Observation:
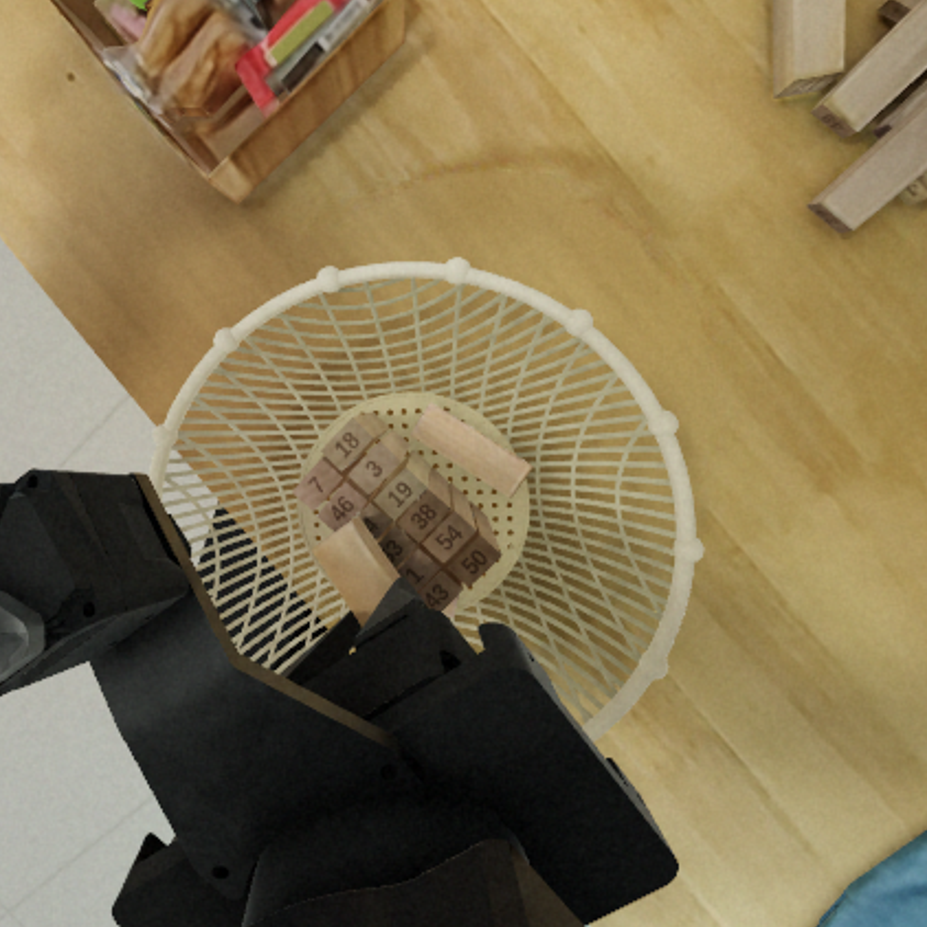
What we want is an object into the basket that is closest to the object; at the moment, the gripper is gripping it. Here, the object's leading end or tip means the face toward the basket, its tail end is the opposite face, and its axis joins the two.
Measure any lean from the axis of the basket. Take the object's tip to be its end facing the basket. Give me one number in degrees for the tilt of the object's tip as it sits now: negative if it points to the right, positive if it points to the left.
-5°
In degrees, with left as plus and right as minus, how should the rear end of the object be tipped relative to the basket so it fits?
-5°
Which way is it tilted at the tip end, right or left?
right
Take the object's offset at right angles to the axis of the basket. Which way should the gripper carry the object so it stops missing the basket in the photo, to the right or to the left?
It should carry it to the right.
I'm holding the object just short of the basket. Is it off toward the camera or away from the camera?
It's off away from the camera.
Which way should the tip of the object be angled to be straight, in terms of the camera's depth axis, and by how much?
Toward the camera, 6°
